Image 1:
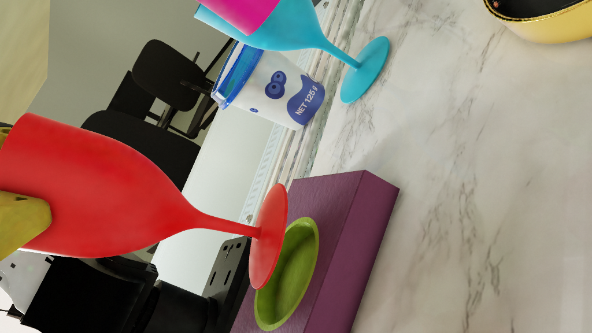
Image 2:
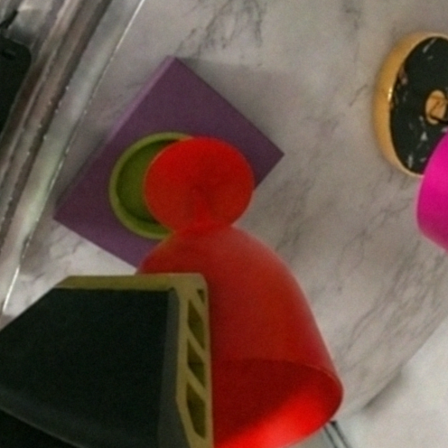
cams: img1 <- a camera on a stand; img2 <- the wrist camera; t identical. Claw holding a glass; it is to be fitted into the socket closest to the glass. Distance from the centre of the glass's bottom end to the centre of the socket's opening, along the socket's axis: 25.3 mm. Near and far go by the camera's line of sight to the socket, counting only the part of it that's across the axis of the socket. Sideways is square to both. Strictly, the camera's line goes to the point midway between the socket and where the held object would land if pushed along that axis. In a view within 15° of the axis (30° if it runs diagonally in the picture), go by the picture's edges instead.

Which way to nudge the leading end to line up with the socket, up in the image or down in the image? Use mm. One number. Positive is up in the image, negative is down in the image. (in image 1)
-19
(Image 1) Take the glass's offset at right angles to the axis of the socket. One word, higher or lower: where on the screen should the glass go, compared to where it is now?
lower
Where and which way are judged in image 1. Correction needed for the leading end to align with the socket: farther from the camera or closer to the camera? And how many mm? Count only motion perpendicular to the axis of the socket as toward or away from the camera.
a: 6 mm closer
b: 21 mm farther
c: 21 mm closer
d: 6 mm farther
d
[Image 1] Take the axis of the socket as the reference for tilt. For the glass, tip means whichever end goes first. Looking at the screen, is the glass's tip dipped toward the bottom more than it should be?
No
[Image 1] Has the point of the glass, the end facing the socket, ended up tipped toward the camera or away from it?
Toward the camera
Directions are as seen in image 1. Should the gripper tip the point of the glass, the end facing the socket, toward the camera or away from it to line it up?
Away from it
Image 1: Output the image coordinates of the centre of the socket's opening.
[284, 271]
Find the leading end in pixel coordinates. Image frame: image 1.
[268, 235]
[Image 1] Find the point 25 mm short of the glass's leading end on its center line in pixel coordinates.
[234, 227]
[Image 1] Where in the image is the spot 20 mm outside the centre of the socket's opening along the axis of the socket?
[261, 261]
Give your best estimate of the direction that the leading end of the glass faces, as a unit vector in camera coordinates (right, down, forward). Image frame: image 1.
[0.92, 0.25, 0.29]
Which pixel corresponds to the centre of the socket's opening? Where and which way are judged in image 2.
[167, 189]
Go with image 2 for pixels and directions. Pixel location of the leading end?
[199, 189]
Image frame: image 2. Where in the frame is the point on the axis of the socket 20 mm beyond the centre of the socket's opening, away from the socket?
[172, 200]
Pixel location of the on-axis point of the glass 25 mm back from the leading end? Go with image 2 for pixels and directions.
[201, 207]
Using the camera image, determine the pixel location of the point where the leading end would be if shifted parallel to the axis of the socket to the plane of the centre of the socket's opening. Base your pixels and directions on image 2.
[190, 176]
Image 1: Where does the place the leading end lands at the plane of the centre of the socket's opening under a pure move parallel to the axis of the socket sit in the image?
[298, 248]
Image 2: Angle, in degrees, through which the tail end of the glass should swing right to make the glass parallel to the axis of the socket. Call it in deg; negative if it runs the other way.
12
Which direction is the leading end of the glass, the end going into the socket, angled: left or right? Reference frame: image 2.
right
